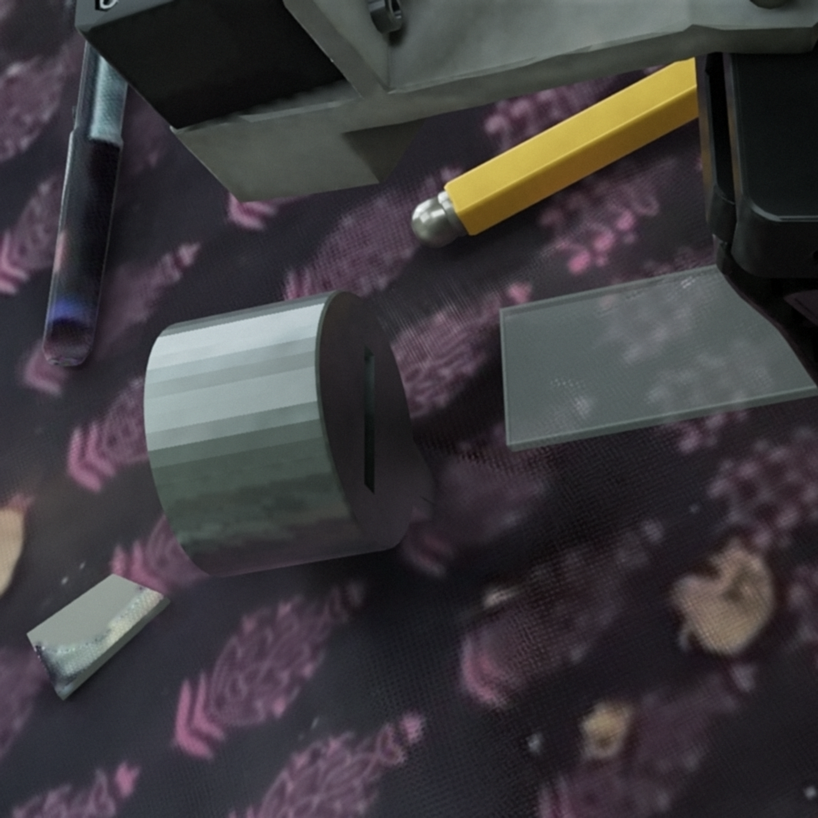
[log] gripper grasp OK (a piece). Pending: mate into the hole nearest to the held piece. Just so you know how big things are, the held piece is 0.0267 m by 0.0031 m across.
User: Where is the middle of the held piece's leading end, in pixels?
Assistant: (505, 379)
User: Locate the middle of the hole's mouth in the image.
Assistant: (369, 418)
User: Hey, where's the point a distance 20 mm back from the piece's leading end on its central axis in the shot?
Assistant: (616, 357)
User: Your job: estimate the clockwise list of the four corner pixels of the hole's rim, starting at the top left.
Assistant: (364, 343), (374, 355), (374, 495), (364, 484)
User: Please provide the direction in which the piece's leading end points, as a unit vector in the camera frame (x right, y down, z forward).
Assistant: [-0.94, 0.18, 0.30]
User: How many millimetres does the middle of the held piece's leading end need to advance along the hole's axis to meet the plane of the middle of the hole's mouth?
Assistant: 27 mm
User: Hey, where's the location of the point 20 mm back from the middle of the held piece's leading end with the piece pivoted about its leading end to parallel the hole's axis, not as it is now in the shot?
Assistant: (616, 358)
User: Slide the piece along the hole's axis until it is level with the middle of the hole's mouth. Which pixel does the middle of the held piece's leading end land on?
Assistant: (361, 406)
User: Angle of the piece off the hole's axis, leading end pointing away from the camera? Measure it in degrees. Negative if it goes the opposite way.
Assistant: -0.6
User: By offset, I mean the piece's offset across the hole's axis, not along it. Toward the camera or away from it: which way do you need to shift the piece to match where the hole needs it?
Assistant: Away
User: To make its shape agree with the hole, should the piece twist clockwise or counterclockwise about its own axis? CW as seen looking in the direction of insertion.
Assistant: clockwise
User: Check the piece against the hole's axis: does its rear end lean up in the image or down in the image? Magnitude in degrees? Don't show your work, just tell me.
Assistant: 0.3° up
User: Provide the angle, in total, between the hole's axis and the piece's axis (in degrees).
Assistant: 0.7
